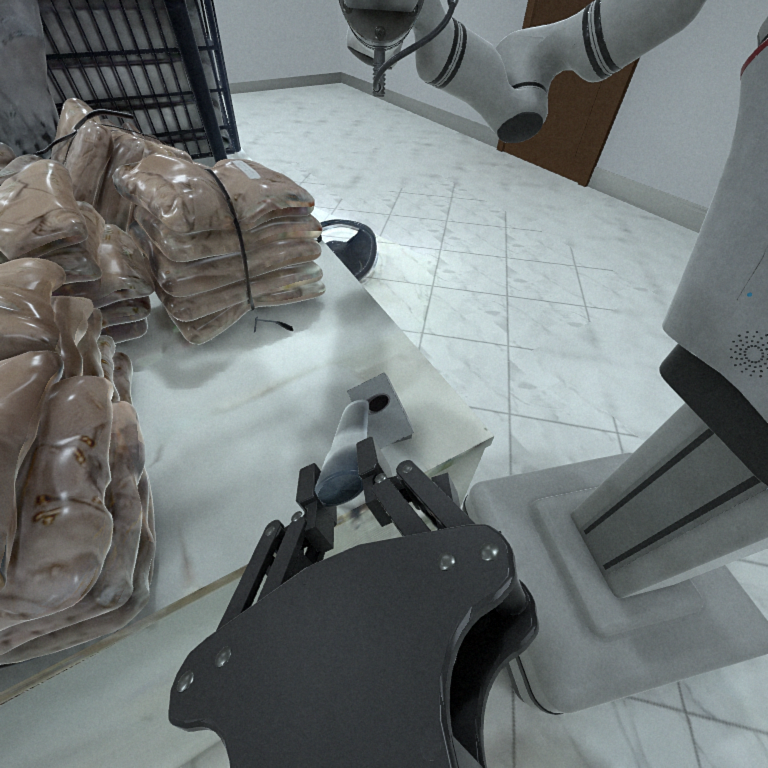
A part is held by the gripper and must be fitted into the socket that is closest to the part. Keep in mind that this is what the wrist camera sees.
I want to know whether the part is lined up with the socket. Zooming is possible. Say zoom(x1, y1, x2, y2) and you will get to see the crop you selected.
zoom(300, 360, 400, 460)
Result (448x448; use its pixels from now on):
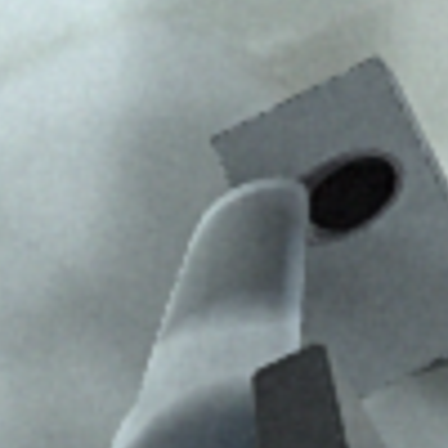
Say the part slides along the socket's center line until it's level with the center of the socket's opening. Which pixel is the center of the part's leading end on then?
x=263, y=213
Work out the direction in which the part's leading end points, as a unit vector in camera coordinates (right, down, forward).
[-0.03, -0.16, 0.99]
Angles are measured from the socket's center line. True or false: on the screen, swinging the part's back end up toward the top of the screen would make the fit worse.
False
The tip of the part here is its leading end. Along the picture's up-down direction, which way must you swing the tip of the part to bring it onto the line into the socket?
Downward
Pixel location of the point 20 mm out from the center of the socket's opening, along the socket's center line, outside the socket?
x=329, y=200
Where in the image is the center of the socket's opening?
x=340, y=197
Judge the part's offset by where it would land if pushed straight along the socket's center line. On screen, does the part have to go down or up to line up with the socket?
Up
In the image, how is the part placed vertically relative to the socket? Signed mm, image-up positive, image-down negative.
-2.8 mm
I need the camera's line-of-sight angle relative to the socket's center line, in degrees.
5.2
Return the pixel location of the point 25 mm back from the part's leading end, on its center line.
x=244, y=253
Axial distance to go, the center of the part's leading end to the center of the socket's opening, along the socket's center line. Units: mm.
Hard to tell from nearly end-on: about 1 to 30 mm. A look from the side would help.
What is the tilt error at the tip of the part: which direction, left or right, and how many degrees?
Left, 5.3°
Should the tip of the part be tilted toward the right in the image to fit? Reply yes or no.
yes
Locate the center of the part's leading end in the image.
x=252, y=215
